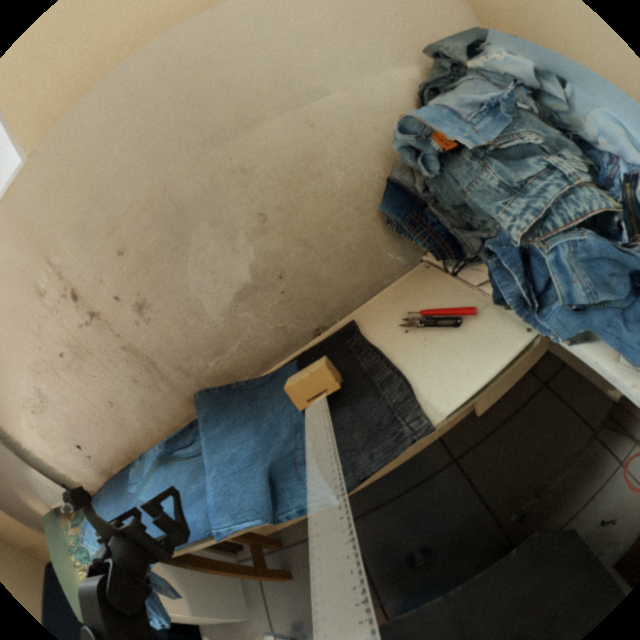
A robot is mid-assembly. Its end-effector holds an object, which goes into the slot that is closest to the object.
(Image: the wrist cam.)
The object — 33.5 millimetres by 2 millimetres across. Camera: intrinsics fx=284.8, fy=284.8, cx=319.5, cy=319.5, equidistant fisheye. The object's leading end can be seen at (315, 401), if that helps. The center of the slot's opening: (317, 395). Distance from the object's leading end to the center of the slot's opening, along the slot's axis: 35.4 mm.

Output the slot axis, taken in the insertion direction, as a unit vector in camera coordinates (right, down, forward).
[0.03, -0.11, 0.99]
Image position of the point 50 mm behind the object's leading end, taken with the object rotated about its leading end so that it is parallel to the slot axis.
(313, 419)
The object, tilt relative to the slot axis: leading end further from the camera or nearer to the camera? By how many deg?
further, 1 deg
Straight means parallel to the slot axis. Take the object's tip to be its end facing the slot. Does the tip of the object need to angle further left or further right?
Further right
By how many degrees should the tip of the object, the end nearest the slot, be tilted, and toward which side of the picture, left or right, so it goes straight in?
5° to the right
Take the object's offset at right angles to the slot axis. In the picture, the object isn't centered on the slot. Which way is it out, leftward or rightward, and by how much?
Leftward, 2.1 mm
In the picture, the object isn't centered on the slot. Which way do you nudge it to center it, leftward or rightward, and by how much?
Rightward, 2.1 mm
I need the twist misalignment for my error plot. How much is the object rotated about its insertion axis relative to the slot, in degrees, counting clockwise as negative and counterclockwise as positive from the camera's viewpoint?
10°
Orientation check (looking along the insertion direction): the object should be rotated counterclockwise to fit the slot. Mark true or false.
False
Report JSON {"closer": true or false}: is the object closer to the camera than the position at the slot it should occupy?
{"closer": true}
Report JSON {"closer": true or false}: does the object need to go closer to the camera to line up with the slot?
{"closer": false}
